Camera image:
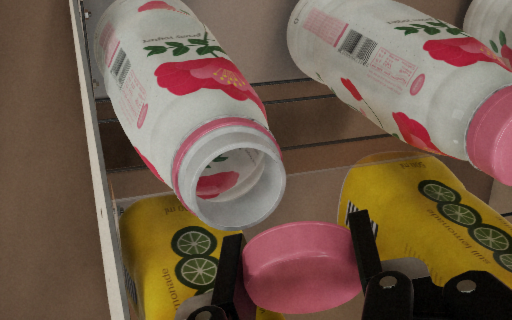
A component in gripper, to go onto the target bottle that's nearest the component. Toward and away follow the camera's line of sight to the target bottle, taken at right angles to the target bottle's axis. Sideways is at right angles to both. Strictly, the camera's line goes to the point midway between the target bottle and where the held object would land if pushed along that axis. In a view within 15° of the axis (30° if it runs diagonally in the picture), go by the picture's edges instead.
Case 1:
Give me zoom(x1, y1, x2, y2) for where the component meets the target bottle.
zoom(160, 40, 440, 320)
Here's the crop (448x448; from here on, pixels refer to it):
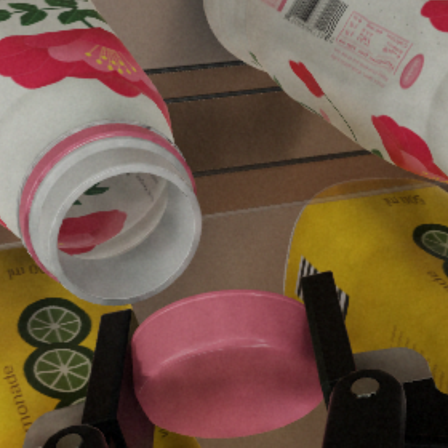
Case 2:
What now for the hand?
Swing the component's back end 23.3° to the right and 14.4° toward the viewer, pivoting on its leading end. Move the component 5.1 mm to the left and 22.6 mm toward the viewer. Then slide it straight on.
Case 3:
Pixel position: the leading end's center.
[226, 343]
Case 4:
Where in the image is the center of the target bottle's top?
[127, 237]
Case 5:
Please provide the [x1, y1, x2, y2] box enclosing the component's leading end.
[129, 289, 322, 390]
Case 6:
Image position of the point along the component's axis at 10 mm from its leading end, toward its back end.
[231, 386]
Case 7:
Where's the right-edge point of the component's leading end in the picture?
[320, 320]
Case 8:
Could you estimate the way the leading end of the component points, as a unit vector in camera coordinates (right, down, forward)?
[-0.06, -0.76, 0.65]
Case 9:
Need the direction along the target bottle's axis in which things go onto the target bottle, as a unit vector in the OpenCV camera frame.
[-0.32, -0.43, 0.85]
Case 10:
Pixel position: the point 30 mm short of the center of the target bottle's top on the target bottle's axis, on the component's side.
[175, 313]
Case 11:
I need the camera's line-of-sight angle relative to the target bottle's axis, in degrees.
33.6
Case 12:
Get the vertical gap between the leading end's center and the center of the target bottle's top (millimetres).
19.7
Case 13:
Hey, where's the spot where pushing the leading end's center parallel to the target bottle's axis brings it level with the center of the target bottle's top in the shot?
[192, 294]
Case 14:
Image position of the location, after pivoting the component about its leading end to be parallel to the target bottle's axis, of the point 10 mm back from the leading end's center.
[245, 372]
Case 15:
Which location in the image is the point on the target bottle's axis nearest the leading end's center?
[157, 285]
